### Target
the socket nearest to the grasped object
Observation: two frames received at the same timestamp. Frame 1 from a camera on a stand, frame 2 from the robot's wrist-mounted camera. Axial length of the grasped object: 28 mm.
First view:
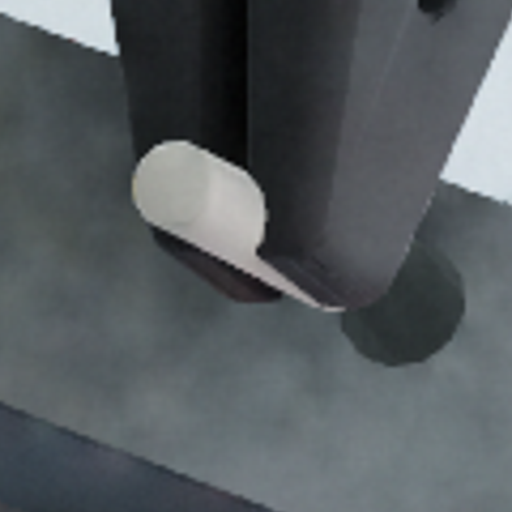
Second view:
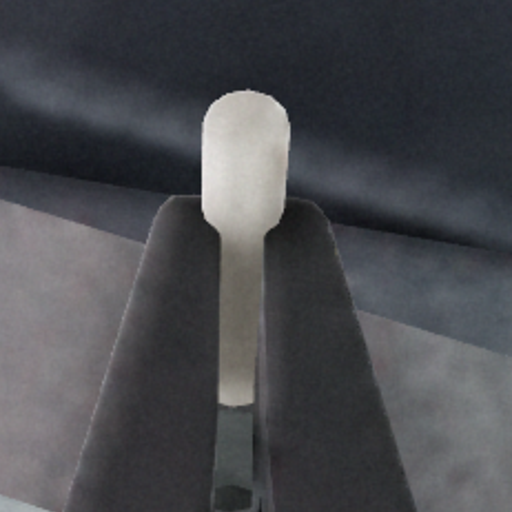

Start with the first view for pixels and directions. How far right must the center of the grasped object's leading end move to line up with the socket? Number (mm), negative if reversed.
0
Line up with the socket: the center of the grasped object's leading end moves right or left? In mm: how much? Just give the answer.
0 mm
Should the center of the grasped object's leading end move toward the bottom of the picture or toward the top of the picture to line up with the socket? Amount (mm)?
2 mm up
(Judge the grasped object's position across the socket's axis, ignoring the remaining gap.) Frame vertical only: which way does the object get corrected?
Toward the top
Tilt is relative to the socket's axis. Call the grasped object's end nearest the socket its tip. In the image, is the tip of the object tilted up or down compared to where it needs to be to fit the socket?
up
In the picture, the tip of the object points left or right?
right
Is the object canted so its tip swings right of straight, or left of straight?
Right
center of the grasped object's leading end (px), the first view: (338, 271)
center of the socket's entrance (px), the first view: (401, 303)
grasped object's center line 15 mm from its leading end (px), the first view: (251, 225)
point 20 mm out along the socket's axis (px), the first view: (301, 194)
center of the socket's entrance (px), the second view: (230, 459)
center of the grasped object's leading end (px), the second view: (234, 377)
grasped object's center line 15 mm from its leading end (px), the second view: (240, 251)
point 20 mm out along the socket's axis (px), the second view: (231, 350)
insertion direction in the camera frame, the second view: [0.01, 0.53, 0.85]
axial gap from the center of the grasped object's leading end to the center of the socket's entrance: 11 mm
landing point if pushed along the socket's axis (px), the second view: (233, 436)
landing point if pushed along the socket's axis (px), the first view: (394, 330)
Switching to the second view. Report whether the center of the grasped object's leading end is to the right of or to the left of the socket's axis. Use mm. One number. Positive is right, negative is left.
0
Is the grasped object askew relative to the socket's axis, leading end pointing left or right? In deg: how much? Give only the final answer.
1° left
